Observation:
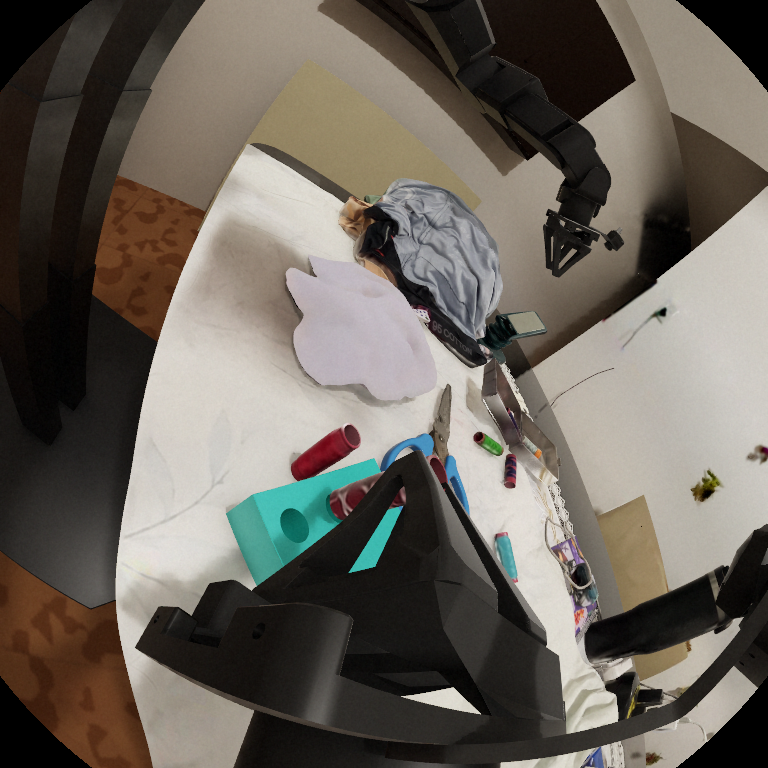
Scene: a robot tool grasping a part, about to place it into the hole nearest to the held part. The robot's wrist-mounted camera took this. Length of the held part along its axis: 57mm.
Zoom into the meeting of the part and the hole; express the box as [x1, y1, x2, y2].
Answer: [270, 470, 370, 570]
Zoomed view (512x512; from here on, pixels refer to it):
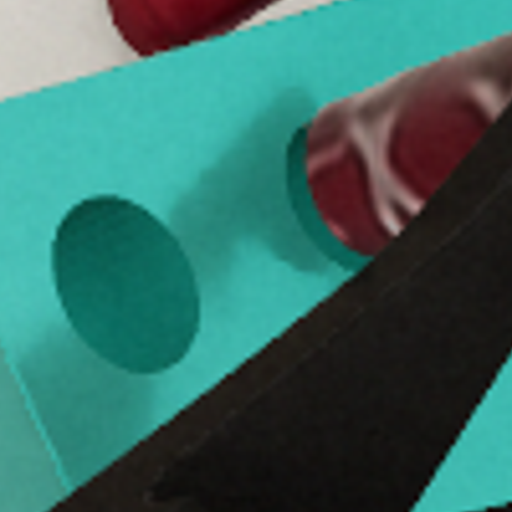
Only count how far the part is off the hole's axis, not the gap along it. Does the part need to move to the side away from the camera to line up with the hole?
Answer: Yes
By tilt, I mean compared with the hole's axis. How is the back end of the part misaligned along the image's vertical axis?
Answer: Tilted down
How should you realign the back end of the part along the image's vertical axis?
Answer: Tilt it up
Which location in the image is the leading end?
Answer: x=357, y=180
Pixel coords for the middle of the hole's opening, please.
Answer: x=348, y=194
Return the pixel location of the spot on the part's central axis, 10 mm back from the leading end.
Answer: x=429, y=159
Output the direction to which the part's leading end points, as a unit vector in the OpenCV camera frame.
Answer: [-0.74, 0.43, 0.52]
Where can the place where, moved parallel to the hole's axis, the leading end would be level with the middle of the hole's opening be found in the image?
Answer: x=296, y=207
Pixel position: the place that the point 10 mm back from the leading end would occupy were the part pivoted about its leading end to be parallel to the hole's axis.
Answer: x=420, y=150
